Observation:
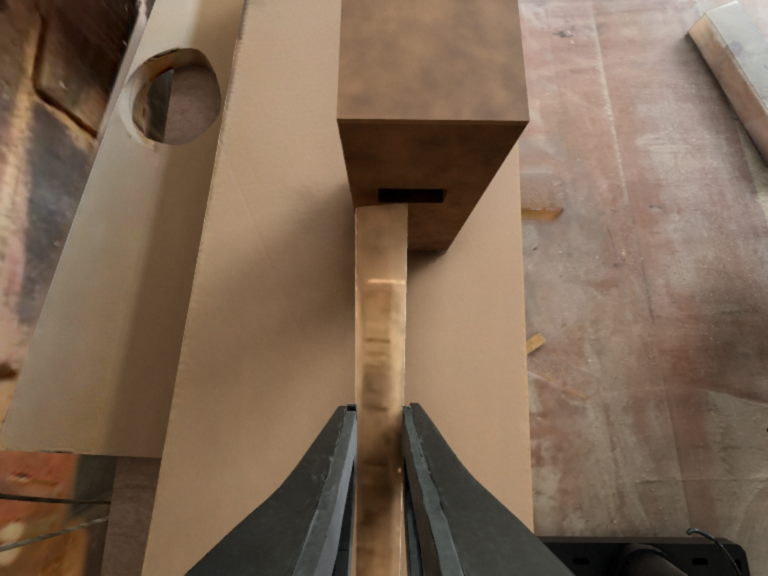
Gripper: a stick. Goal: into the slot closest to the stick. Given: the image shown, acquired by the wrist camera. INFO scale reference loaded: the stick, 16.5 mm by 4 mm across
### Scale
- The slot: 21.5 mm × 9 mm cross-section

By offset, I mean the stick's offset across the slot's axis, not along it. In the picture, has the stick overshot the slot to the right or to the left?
It has overshot to the left.
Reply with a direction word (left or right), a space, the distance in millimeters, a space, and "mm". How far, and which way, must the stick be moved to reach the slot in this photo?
right 9 mm
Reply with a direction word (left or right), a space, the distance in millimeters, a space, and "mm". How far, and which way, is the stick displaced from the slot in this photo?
left 9 mm
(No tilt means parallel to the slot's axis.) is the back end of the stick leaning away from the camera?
yes
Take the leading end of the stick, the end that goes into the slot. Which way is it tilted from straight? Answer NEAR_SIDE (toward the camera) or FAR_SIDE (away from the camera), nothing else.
NEAR_SIDE
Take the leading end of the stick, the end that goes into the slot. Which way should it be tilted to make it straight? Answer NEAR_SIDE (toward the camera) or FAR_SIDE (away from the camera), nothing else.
FAR_SIDE
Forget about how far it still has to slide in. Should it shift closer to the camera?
Yes
